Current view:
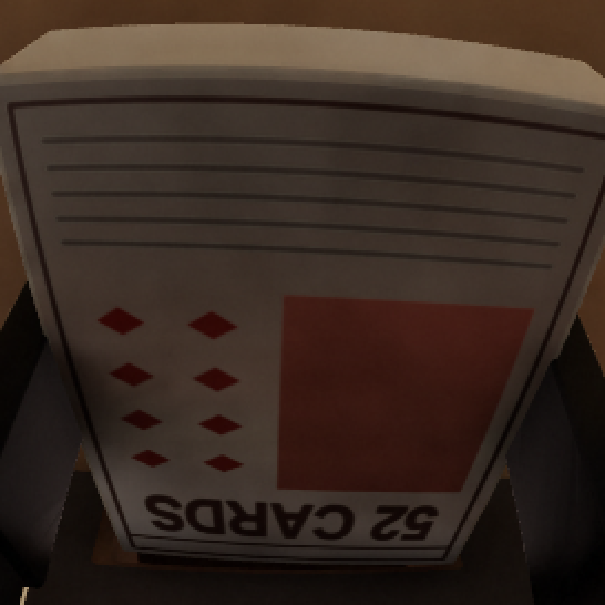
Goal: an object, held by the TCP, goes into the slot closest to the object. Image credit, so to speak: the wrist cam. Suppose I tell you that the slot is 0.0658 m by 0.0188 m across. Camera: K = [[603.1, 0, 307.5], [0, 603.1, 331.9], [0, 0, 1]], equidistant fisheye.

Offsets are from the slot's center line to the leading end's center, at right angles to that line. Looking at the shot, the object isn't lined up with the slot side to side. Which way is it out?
Right
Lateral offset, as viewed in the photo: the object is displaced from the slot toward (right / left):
Right
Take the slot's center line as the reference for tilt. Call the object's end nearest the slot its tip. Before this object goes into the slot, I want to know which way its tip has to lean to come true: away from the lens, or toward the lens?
Toward the lens
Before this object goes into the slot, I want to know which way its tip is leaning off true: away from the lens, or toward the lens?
Away from the lens
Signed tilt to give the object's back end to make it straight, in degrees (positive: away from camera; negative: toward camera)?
+9°
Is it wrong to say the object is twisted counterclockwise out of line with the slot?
Yes
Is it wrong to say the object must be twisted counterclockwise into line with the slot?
No
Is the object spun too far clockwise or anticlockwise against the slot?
clockwise
